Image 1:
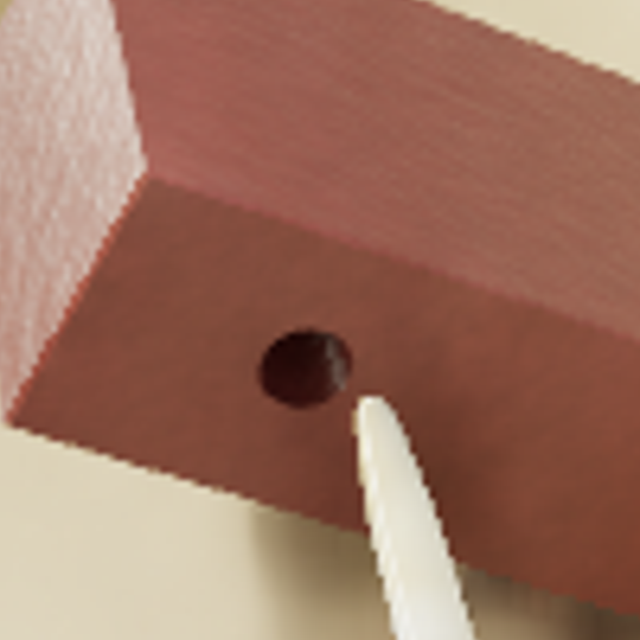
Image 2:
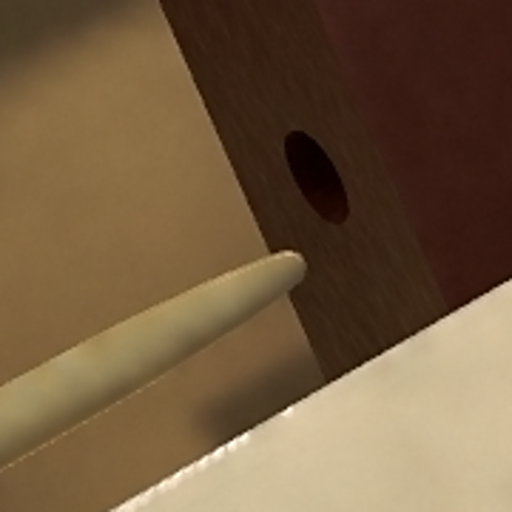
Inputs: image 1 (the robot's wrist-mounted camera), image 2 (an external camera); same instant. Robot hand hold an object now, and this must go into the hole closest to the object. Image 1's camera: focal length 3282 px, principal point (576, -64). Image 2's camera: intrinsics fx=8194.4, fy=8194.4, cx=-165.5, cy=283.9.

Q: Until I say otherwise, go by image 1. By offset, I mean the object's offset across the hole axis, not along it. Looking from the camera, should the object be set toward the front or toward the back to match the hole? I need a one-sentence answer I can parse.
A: It should be set toward the front.

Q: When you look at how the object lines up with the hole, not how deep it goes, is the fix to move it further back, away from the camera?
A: No

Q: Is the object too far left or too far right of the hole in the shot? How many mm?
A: Right, 4.4 mm

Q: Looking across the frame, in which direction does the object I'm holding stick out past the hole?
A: To the right.

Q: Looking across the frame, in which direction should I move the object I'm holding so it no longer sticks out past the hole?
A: To the left.
